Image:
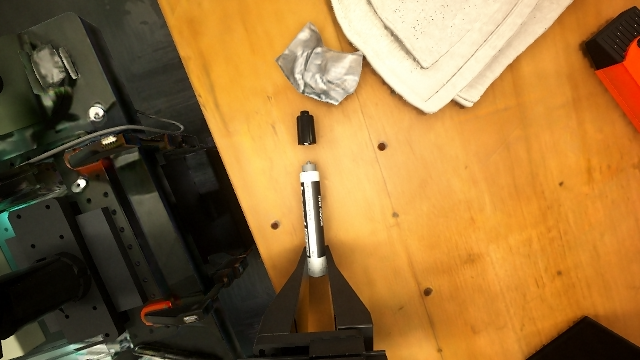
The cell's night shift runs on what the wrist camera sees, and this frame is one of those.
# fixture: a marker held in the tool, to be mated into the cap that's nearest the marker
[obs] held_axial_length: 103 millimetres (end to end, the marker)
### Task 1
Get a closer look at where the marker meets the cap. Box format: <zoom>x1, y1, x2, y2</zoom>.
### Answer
<zoom>250, 110, 350, 210</zoom>
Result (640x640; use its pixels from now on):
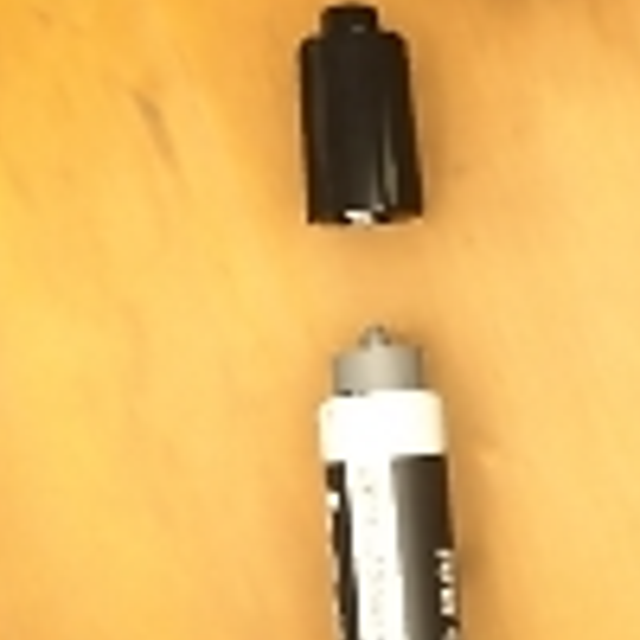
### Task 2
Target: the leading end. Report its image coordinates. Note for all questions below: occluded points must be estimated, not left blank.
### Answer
[373, 324]
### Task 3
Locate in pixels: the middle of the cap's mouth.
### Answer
[367, 220]
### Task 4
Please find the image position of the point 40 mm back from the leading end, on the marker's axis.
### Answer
[397, 600]
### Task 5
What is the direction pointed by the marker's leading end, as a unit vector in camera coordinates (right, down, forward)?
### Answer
[-0.09, -1.00, 0.04]
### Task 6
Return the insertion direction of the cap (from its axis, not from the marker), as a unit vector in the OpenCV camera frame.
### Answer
[-0.08, -0.99, -0.10]
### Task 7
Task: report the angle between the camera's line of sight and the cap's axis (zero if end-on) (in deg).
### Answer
86 degrees
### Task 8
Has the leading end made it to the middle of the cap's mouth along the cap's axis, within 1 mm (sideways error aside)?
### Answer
No
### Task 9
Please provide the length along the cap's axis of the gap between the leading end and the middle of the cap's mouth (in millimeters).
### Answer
15 mm
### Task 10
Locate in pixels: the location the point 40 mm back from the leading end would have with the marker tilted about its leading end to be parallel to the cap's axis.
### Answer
[396, 595]
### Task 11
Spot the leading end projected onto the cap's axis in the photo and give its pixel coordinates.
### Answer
[375, 324]
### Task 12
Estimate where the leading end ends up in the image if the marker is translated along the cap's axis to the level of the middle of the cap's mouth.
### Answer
[365, 220]
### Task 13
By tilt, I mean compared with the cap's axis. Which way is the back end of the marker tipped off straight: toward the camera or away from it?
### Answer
The back end is tipped toward the camera.
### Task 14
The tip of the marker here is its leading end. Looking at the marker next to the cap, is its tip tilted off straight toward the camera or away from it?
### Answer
Its tip is tilted off away from the camera.
